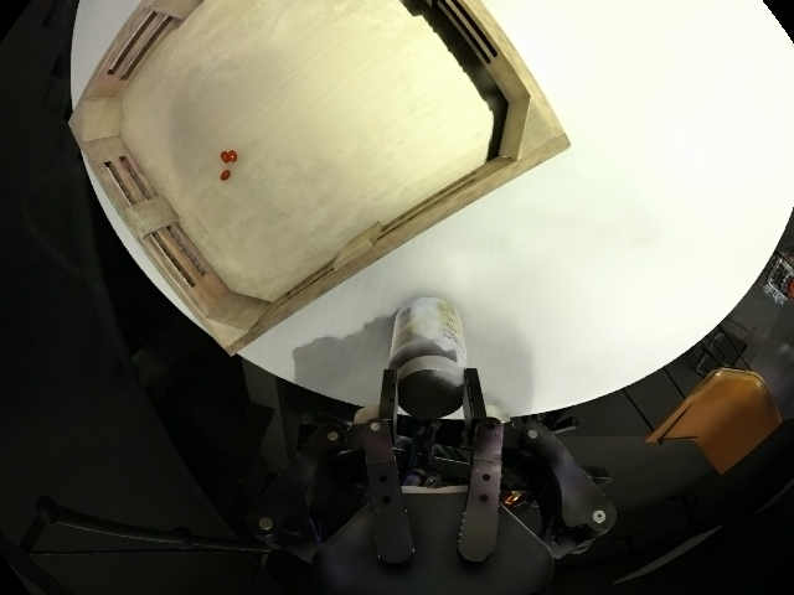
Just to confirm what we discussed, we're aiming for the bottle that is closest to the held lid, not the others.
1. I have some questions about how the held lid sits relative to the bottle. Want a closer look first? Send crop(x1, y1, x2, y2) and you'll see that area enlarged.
crop(360, 280, 530, 450)
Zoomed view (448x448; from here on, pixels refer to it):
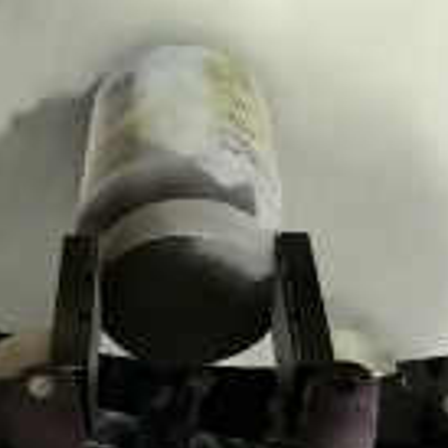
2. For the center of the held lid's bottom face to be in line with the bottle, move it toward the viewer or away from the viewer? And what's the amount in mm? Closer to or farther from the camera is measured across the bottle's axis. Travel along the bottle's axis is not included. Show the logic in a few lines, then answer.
Leading end at [187, 269], bottle at [180, 322]
Gap along the axis ≈ 5.3 mm
Pushed straight on, it lands at [186, 253]
Its miss has a component of 68.5 px toward the viewer
Scale that way ≈ 3.1 px/mm
Offset = 68.5 / 3.1 = 22.1 mm
Answer: 22.1 mm away
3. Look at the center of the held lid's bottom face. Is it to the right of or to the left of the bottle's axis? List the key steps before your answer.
Leading end at [187, 269], bottle at [180, 322]
Gap along the axis ≈ 5.3 mm
Pushed straight on, it lands at [186, 253]
Its miss has a component of 6.5 px to the right
Scale that way ≈ 4.36 px/mm
Offset = 6.5 / 4.36 = 1.5 mm
Answer: Right
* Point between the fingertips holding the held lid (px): [187, 266]
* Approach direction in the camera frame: [0.07, -0.47, 0.88]
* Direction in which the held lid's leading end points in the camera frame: [0.06, -0.47, 0.88]
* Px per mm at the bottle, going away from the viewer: 2.9
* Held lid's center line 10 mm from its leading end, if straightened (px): [187, 301]
